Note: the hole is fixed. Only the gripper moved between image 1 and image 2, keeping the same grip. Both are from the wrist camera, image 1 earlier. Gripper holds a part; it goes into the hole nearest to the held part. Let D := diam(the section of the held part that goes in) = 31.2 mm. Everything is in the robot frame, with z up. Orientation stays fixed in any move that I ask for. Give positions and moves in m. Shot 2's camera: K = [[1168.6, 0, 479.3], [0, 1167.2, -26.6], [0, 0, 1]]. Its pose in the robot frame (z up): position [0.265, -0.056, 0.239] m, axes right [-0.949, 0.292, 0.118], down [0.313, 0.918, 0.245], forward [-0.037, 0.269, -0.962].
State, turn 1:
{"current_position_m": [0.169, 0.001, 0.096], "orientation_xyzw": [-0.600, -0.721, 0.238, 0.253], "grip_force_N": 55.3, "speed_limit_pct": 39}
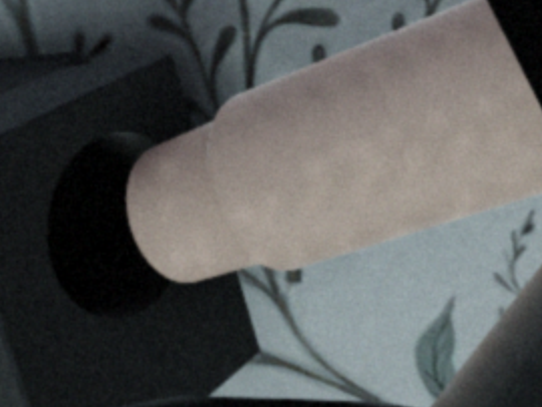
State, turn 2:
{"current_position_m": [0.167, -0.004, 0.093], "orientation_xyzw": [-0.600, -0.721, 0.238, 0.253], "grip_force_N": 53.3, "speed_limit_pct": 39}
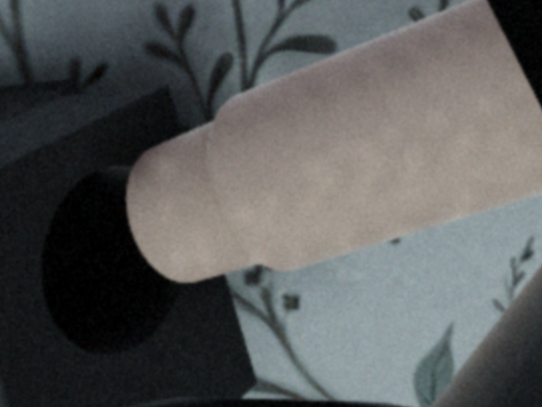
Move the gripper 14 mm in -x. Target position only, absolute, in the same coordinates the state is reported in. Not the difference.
[0.153, -0.004, 0.093]
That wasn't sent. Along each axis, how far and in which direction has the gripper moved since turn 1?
[-0.002, -0.005, -0.003]
